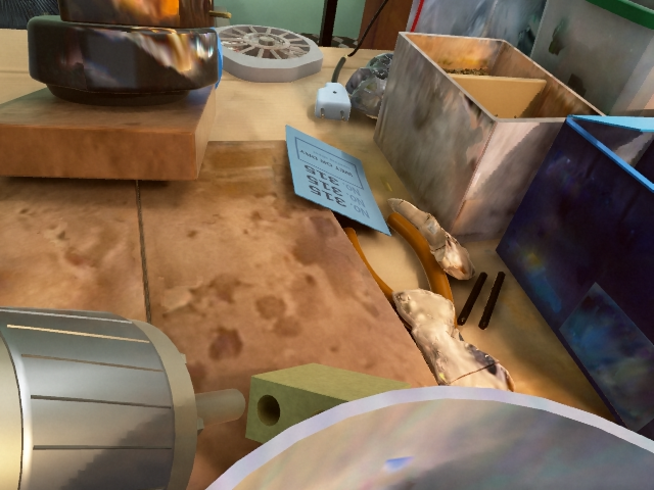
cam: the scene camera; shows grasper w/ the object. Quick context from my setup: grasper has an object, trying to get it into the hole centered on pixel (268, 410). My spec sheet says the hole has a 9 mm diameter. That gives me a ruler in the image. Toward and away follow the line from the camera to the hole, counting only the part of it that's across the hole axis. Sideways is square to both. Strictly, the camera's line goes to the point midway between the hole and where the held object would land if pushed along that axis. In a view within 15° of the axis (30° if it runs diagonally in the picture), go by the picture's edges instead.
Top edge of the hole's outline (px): (264, 394)
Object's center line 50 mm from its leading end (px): (40, 440)
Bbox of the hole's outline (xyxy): [256, 394, 280, 426]
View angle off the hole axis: 41°
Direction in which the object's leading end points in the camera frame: [0.51, 0.17, 0.85]
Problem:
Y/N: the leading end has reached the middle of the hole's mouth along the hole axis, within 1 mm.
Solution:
No
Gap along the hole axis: 18.3 mm
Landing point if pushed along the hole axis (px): (278, 392)
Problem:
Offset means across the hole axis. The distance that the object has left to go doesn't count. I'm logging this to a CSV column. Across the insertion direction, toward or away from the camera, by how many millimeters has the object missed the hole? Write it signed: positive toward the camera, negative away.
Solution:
5.5
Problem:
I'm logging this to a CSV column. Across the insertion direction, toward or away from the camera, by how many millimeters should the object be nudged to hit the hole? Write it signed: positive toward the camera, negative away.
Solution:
-5.5
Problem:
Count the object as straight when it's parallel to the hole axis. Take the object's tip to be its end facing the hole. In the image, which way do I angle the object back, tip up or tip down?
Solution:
Tip up
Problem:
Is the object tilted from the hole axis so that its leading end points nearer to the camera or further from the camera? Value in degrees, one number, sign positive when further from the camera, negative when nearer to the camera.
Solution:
3
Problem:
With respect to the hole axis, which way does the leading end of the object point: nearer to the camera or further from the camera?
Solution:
Further
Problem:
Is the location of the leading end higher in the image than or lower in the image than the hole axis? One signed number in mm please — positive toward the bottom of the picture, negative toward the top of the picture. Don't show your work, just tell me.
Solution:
-4.2
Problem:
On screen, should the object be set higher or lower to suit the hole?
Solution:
lower
